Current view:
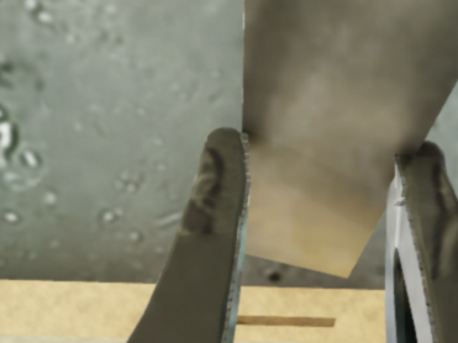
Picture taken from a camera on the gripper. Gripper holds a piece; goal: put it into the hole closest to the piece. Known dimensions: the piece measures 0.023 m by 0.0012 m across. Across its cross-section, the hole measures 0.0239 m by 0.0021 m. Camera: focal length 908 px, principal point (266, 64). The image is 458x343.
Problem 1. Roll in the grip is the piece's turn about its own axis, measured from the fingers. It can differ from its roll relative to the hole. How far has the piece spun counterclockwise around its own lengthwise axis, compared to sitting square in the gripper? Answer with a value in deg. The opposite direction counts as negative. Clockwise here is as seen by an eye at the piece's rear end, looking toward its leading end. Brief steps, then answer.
Across its leading end, its midline runs from (240, 250) to (348, 275)
Square in the fingers, that would run from (238, 258) to (349, 266)
So it's rolled about 9° clockwise
Final answer: -9
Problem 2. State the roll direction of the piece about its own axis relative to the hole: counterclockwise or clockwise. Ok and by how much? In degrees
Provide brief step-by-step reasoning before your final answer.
Across its leading end, its midline runs from (240, 250) to (348, 275)
Matched to the hole, that would run from (238, 261) to (349, 264)
So it's rolled about 12° clockwise
Final answer: 12° clockwise
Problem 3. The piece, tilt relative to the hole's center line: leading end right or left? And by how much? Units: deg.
2° left
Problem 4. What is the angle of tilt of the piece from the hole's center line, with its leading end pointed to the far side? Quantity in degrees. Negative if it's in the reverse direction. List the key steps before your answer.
If it were straight, the piece would be seen about 23° from end-on
It's seen about 13° from end-on
Its rear end leans 23 - 13 = 10° to the near side, so its leading end points to the far side
Final answer: 10
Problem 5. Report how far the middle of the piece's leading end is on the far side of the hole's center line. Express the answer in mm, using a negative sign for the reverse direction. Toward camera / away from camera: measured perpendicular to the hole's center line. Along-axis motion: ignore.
9.5
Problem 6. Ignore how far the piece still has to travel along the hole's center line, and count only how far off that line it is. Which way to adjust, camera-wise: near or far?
Near.
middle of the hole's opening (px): (280, 321)
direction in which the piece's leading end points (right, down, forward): [-0.03, 0.41, 0.91]
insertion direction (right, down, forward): [-0.03, 0.57, 0.82]
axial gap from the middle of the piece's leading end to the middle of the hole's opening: 9.3 mm
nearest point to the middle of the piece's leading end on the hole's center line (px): (282, 305)
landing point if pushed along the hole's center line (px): (291, 279)
